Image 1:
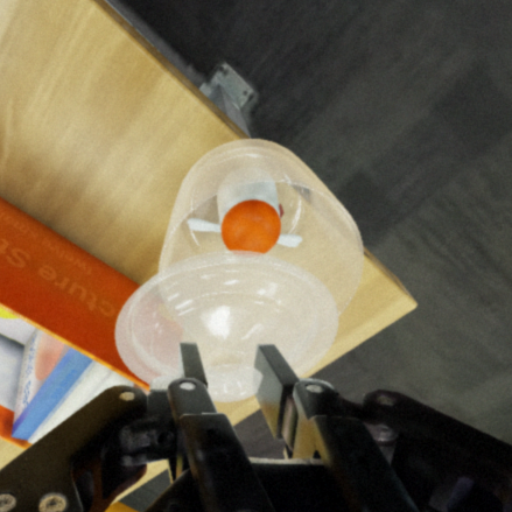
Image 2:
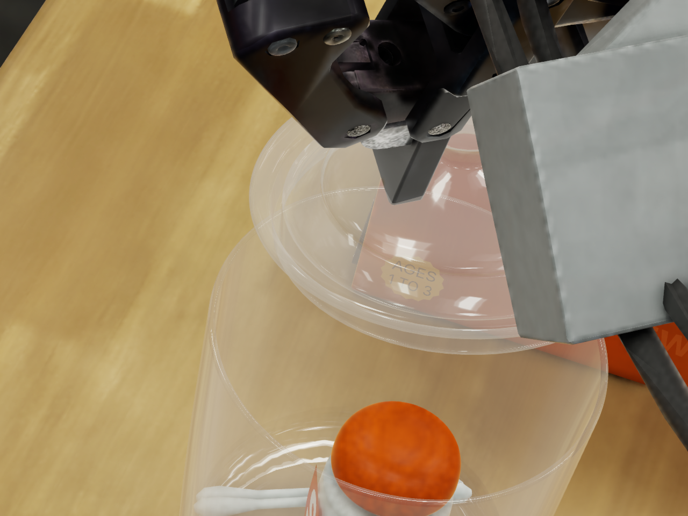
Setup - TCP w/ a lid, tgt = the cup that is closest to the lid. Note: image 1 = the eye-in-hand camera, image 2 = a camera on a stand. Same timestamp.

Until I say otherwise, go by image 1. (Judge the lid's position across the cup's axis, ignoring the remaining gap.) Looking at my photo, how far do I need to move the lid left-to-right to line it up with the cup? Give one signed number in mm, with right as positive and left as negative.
+18 mm

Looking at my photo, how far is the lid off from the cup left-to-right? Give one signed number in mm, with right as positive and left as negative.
-18 mm

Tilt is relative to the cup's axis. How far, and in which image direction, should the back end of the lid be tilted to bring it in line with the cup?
2° to the left

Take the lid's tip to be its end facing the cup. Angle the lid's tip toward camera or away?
away

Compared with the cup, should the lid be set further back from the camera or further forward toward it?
Further forward

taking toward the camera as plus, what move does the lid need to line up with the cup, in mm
+12 mm

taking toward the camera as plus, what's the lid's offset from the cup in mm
-12 mm
